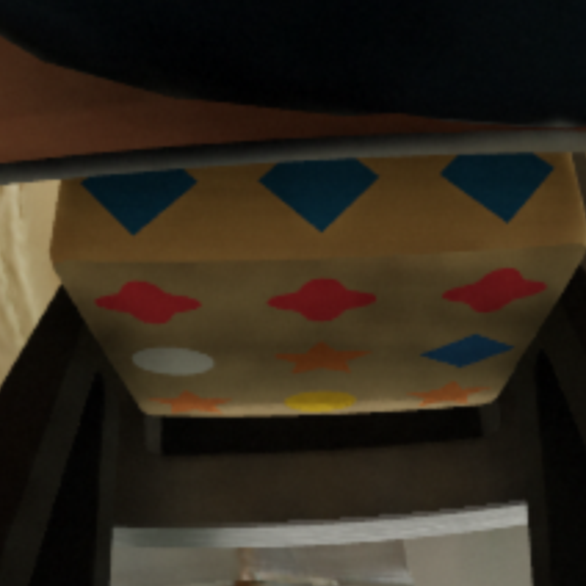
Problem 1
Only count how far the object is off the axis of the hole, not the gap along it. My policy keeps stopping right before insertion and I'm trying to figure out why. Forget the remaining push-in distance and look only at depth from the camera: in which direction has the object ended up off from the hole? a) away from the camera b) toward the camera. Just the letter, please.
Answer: a
